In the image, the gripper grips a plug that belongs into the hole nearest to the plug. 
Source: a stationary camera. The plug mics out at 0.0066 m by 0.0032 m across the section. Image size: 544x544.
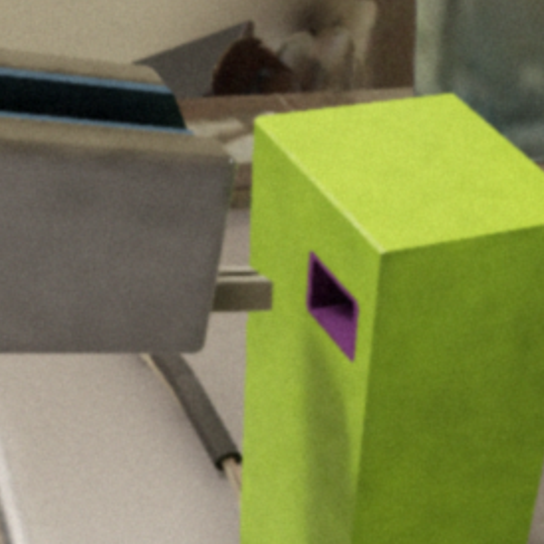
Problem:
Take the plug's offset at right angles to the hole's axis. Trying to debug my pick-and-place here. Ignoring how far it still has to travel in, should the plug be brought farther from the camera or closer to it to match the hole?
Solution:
Closer
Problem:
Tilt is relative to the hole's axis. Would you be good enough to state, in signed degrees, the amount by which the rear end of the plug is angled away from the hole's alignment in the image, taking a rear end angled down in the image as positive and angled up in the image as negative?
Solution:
-8°
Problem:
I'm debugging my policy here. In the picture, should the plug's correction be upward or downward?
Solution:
Downward
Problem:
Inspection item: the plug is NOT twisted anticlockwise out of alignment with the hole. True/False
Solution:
False
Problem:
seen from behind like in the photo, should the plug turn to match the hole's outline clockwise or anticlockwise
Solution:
clockwise
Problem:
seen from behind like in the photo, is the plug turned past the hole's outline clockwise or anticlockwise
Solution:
anticlockwise
